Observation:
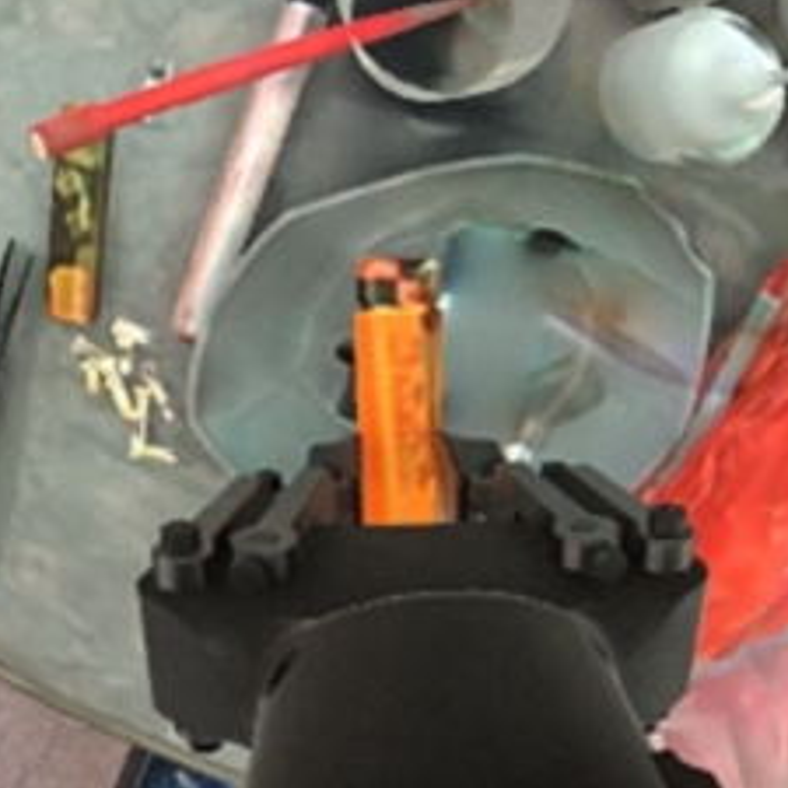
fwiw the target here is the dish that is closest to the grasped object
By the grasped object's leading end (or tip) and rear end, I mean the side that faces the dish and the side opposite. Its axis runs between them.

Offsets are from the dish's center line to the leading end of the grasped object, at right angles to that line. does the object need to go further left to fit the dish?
no
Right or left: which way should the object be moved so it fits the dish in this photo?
right
